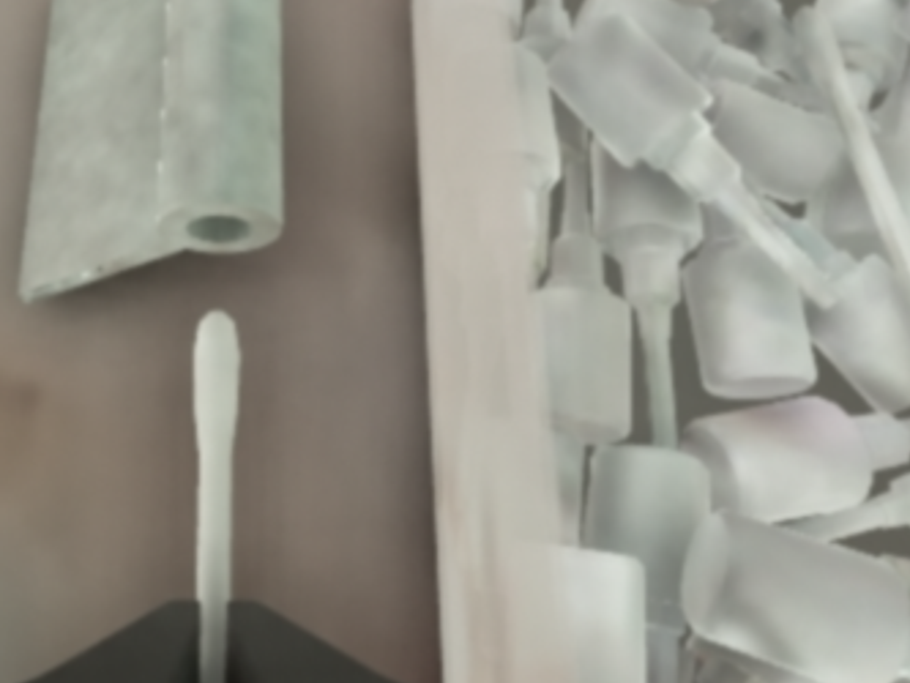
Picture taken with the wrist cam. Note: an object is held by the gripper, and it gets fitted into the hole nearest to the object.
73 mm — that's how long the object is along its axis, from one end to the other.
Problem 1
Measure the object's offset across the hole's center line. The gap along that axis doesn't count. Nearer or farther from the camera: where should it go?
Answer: farther
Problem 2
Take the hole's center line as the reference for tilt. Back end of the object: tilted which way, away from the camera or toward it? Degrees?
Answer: Away from the camera, 8°
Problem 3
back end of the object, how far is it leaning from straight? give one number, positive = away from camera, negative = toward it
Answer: +8°
